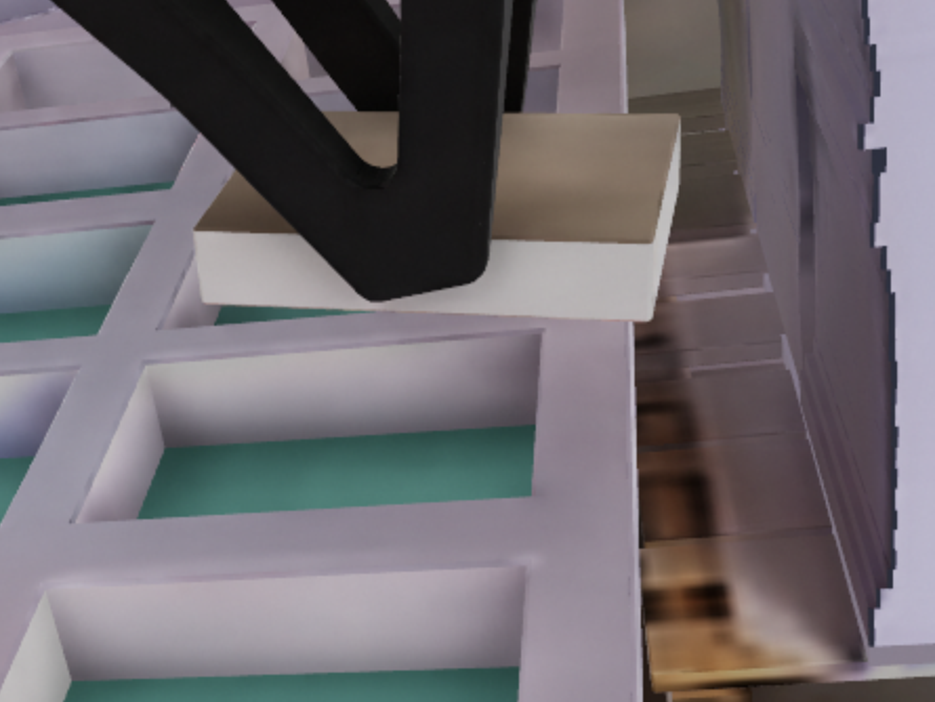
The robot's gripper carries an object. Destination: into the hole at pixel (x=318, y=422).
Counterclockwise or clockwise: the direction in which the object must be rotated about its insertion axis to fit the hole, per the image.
counterclockwise
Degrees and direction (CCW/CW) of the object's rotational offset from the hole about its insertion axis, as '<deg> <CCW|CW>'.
6 CW
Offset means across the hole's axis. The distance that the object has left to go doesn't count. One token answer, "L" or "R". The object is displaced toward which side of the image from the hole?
R
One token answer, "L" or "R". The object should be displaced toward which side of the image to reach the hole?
L
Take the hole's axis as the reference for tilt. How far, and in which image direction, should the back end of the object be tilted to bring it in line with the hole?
4° to the left
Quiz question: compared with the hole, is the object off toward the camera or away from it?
Away from it
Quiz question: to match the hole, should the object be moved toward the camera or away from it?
Toward it
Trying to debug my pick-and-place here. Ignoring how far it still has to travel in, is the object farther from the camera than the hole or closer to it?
Farther
